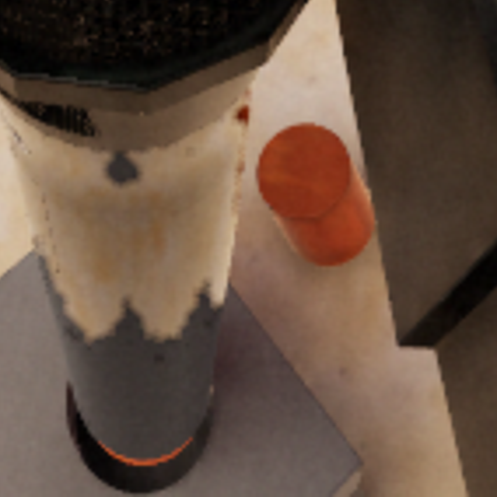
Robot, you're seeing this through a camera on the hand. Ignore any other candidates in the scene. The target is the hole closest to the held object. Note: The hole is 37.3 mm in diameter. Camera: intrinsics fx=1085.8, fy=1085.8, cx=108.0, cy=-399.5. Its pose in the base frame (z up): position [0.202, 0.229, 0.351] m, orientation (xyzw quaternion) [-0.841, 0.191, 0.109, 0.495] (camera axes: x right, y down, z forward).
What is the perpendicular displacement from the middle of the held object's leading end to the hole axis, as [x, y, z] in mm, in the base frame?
[-1.6, 0.4, 0.5]
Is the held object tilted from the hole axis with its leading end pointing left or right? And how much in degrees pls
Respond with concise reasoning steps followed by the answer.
Leading end at [142, 385]
50 mm back along its center line: [138, 320]
If it were straight, that would be at [123, 322]
The difference has a component of 14.9 px right
At about 4.67 px/mm, that's 14.9 / 4.67 = 3.2 mm
Its back end leans asin(3.2 / 50) = 4° that way, so its leading end points left
Final answer: 4° left
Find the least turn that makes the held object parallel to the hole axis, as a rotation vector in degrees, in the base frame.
[-1, -4, -1]
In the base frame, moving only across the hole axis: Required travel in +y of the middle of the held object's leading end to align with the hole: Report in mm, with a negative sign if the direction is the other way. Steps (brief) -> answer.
Move right ≈ -1.7 mm, along [0.93, -0.24, -0.28]
Move down in the image ≈ 0.1 mm, along [-0.29, -0.94, -0.16]
y: -1.7 × -0.24 + 0.1 × -0.94 = 0.3 mm
Final answer: 0.3
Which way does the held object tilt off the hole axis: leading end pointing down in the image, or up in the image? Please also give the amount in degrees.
1° down
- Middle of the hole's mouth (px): [139, 399]
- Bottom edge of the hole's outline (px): [141, 494]
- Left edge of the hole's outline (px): [66, 401]
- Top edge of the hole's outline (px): [138, 313]
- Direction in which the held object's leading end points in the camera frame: [0.04, 0.75, 0.66]
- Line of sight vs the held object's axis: 13°
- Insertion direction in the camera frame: [0.10, 0.74, 0.66]
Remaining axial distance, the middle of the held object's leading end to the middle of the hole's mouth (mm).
Hard to tell from nearly end-on: probably 0 to 17 mm. A side view would settle it.
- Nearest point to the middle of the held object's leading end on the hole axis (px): [135, 386]
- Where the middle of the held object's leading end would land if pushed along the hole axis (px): [146, 398]
